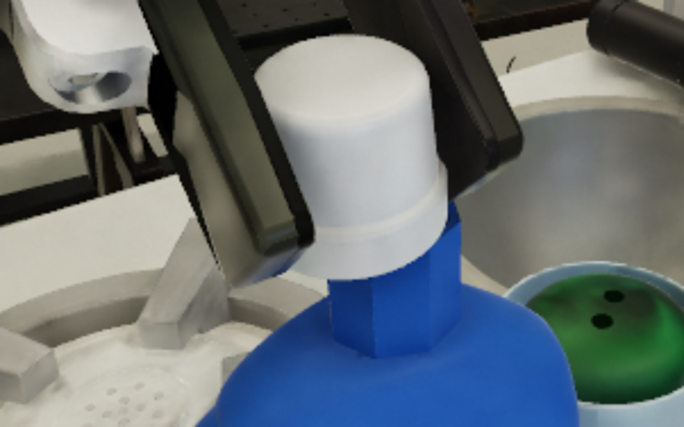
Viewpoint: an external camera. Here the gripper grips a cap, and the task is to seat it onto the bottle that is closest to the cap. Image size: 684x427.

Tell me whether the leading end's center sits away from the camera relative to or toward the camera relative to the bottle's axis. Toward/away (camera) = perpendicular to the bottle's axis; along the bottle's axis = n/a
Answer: toward
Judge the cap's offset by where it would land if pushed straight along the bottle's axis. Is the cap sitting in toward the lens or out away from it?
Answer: in
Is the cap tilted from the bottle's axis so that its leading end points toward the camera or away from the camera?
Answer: away
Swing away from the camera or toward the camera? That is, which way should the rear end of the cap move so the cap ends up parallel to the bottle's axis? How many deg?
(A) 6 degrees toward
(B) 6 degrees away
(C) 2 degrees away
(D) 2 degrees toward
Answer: B
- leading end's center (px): [354, 215]
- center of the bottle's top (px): [390, 213]
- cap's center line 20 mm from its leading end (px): [342, 95]
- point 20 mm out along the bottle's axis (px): [385, 90]
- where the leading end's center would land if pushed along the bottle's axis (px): [355, 235]
